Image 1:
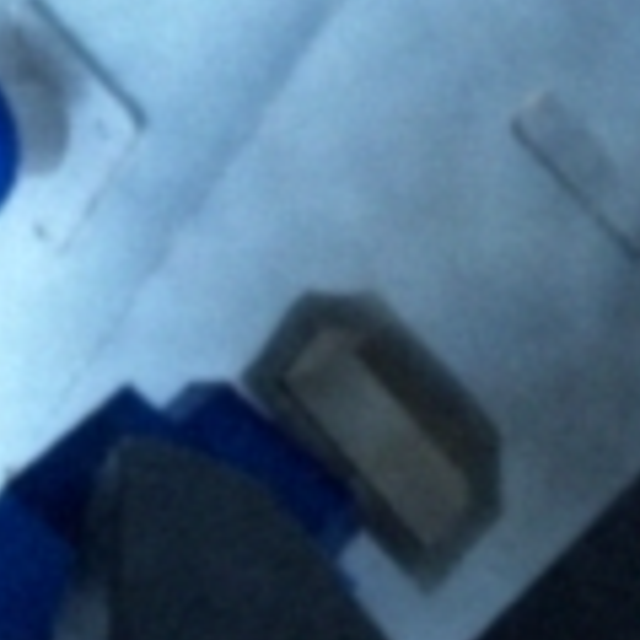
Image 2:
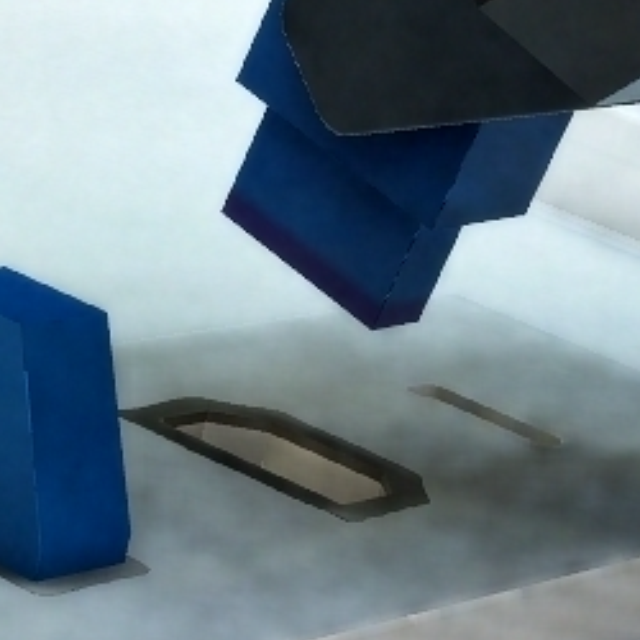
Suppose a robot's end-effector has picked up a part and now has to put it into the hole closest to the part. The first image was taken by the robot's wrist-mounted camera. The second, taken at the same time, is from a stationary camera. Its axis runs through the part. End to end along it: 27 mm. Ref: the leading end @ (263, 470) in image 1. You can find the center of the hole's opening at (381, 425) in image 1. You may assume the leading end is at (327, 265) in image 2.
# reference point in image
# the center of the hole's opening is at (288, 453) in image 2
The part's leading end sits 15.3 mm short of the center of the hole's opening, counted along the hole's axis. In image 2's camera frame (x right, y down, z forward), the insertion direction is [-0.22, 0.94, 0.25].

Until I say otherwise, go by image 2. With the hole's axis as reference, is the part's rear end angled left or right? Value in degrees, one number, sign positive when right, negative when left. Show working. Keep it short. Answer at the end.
Leading end at (327, 265)
10 mm back along its center line: (377, 153)
If it were straight, that would be at (355, 139)
The difference has a component of 24.7 px right
At about 13.36 px/mm, that's 24.7 / 13.36 = 1.8 mm
Its rear end leans asin(1.8 / 10) = 10° that way, so its leading end points left
So: 10
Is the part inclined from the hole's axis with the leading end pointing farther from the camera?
Yes
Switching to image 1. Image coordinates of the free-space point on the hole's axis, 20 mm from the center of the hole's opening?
(228, 487)
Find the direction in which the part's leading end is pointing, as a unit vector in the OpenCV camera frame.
[0.50, -0.42, 0.76]
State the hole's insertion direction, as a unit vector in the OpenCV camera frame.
[0.66, -0.23, 0.72]
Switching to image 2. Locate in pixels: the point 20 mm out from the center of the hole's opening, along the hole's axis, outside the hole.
(344, 206)
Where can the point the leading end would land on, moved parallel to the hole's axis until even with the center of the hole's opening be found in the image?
(284, 452)
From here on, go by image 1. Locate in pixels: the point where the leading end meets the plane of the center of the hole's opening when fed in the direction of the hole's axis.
(377, 424)
